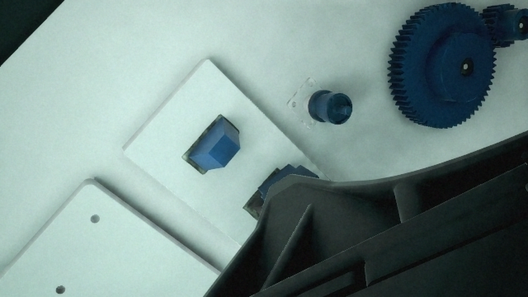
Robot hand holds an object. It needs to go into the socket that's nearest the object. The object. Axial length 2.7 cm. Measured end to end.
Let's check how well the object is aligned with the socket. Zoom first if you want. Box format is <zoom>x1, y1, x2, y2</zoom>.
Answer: <zoom>240, 130, 340, 230</zoom>
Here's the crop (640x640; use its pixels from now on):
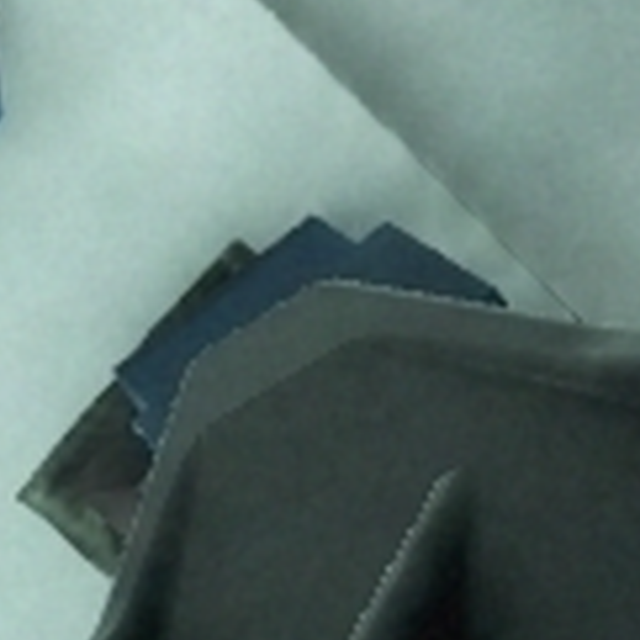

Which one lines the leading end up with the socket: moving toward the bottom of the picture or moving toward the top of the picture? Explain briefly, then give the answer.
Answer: Leading end at [245, 339], socket at [200, 427]
Gap along the axis ≈ 3.0 mm
Pushed straight in, it lands at [227, 328]
Its miss has a component of 96.0 px toward the top of the picture
Scale that way ≈ 13.82 px/mm
Offset = 96.0 / 13.82 = 6.9 mm
Answer: down

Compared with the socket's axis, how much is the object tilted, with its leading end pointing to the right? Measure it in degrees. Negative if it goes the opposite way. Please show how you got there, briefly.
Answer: Leading end at [245, 339]
10 mm back along its center line: [301, 383]
If it were straight, that would be at [309, 378]
The difference has a component of 7.8 px to the left
At about 13.93 px/mm, that's 7.8 / 13.93 = 0.6 mm
Its back end leans asin(0.6 / 10) = 3° that way, so its leading end points to the right
Answer: 3
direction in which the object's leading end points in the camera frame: [-0.33, -0.22, 0.92]
